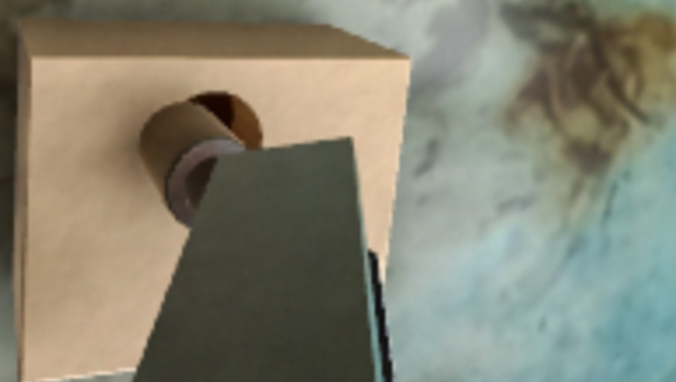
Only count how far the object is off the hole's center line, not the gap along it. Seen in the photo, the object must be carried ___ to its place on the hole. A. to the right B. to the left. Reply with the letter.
A
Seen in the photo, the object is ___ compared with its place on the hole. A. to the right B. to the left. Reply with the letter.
B
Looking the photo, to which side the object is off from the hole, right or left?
Left
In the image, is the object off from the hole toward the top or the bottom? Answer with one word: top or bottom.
top
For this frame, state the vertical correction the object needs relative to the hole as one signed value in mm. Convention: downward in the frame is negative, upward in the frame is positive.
-1 mm
